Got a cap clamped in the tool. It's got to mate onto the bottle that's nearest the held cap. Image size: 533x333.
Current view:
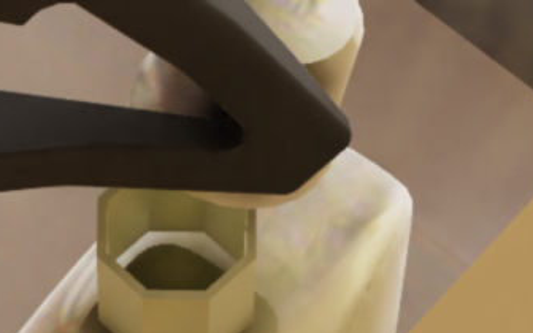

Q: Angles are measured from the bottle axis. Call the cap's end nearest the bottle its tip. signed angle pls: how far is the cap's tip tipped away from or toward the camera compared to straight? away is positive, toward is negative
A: -13.0°
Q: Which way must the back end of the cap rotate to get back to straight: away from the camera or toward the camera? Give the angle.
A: Toward the camera, 13.0°
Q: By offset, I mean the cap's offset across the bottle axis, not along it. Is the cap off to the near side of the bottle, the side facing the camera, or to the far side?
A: far
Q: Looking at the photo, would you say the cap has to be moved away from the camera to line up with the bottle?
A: No
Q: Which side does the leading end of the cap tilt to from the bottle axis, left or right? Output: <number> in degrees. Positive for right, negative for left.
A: -11.3
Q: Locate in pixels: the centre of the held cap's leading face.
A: [231, 126]
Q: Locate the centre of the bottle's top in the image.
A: [177, 227]
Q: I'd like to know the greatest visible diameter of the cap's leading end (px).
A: 213
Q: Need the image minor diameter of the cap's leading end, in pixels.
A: 155
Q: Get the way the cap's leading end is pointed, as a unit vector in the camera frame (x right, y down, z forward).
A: [-0.29, 0.59, 0.75]
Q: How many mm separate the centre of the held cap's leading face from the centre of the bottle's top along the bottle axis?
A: 16.5 mm
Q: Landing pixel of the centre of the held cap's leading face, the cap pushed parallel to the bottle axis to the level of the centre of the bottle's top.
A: [229, 180]
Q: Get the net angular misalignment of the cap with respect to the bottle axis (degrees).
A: 17.2
